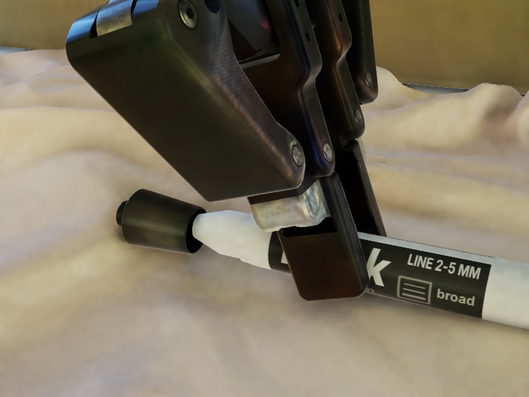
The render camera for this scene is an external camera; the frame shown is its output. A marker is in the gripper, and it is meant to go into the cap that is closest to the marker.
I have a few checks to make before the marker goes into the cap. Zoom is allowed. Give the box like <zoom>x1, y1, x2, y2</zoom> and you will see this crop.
<zoom>160, 150, 320, 310</zoom>
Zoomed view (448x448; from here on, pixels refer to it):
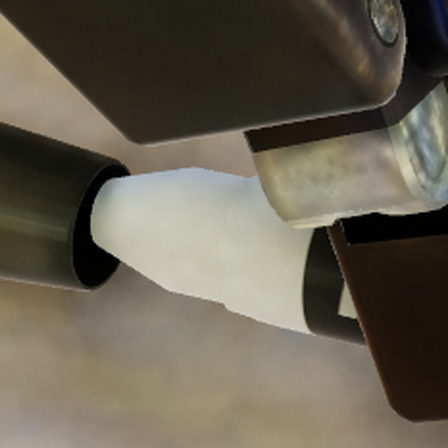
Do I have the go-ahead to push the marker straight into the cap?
Not yet. Shift the marker 1.6 mm toward the bottom of the picture and 0.9 mm away from the viewer. Then guide it straight in.
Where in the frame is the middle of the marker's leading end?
x=107, y=212
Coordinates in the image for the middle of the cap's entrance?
x=103, y=225
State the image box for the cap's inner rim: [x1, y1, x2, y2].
[72, 164, 133, 287]
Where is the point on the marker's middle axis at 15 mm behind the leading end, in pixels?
x=223, y=237
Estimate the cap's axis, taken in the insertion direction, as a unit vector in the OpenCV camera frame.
[-0.91, -0.19, 0.37]
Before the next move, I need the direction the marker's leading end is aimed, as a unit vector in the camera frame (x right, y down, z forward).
[-0.91, -0.18, 0.37]
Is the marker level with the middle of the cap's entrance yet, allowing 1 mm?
Yes
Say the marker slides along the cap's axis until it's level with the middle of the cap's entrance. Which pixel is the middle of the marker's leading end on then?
x=103, y=211
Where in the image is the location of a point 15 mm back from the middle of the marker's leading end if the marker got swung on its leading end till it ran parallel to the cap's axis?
x=222, y=239
